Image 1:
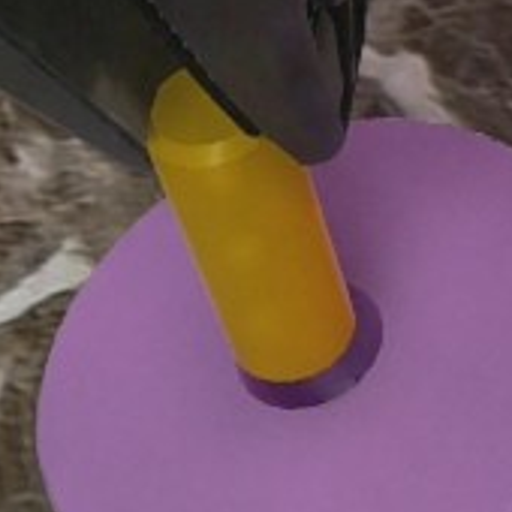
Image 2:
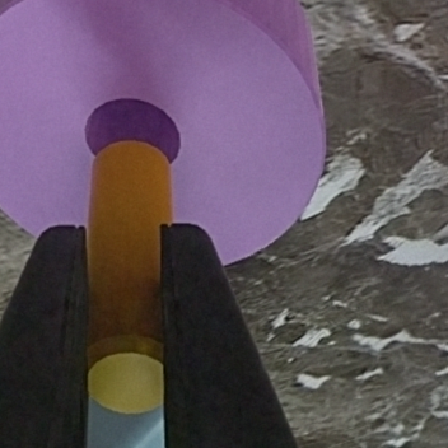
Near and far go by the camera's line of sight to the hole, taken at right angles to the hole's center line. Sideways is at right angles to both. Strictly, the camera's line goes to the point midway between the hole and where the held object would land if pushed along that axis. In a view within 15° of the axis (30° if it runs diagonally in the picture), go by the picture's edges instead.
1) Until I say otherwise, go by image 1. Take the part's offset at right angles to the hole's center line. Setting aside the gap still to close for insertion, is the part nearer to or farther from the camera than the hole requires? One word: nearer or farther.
nearer
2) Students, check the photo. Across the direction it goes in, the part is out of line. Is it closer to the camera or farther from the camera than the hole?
Closer
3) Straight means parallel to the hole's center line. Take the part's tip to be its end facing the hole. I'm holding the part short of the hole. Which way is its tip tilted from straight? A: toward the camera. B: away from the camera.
B
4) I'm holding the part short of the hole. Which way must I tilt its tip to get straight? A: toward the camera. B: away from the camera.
A
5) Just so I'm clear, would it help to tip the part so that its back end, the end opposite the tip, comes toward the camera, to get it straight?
No
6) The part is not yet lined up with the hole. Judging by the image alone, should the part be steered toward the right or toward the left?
Toward the right
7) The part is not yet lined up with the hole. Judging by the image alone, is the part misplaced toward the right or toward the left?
Toward the left
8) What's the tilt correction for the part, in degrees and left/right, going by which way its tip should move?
6.3° right
